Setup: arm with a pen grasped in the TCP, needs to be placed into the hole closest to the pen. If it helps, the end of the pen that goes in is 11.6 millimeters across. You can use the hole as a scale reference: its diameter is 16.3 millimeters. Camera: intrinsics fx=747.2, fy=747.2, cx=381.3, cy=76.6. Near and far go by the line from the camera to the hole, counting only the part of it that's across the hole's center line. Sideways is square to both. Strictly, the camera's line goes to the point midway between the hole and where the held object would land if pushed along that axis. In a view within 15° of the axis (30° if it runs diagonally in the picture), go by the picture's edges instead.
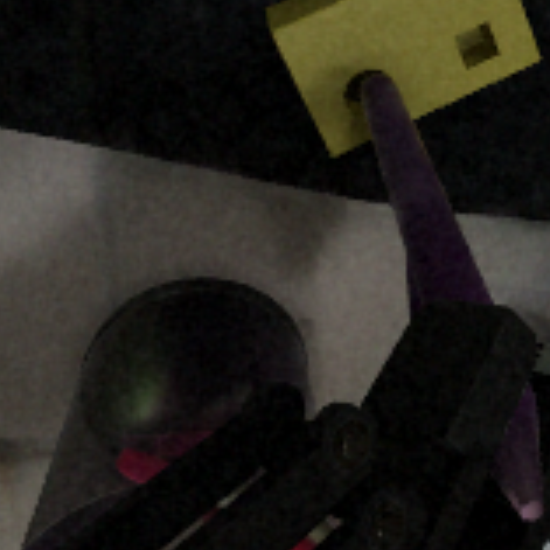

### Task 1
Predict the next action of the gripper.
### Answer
Swing the pen's back end 4° right, pivoting on its leading end. Shift the pen 2.7 mm left. Then guide it straight in.
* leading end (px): (377, 89)
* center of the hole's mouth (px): (370, 95)
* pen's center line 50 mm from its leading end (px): (403, 164)
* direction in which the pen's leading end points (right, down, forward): [-0.12, -0.34, 0.93]
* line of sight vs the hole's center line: 22°
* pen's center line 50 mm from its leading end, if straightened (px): (417, 157)
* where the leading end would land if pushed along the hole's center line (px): (376, 87)
